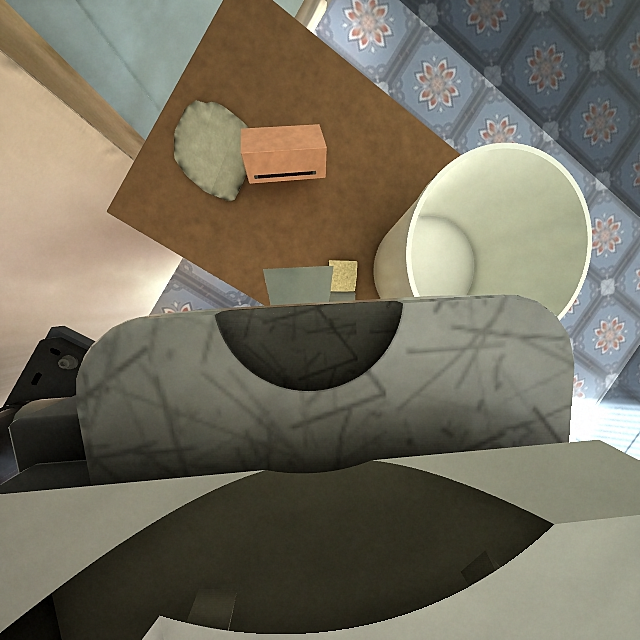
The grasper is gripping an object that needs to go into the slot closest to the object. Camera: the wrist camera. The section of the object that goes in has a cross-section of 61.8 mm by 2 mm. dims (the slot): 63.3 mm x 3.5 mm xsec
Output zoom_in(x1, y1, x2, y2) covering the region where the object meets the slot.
zoom_in(210, 130, 400, 320)
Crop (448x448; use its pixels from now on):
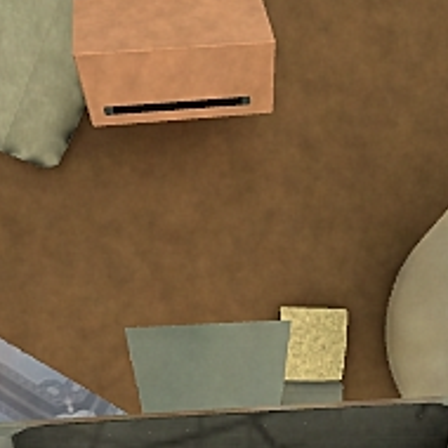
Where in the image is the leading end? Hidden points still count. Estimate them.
(208, 324)
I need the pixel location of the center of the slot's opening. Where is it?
(178, 105)
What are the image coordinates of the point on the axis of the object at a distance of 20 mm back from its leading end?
(210, 367)
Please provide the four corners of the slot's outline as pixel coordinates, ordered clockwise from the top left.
(112, 106), (241, 97), (241, 104), (114, 114)
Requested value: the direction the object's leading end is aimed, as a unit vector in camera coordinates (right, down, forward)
[-0.09, -0.87, 0.49]
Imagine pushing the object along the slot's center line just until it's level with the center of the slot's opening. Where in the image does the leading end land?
(177, 107)
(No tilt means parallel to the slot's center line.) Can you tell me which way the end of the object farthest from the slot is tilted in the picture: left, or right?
Left
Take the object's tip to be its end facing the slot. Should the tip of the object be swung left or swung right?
It should be swung left.
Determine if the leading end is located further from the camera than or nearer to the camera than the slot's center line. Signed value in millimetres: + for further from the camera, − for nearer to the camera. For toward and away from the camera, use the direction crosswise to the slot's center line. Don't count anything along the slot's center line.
0.6
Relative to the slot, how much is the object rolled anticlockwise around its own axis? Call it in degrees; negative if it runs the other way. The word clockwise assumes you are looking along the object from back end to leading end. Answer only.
0
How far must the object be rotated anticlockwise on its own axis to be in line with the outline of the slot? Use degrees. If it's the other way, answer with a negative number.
0
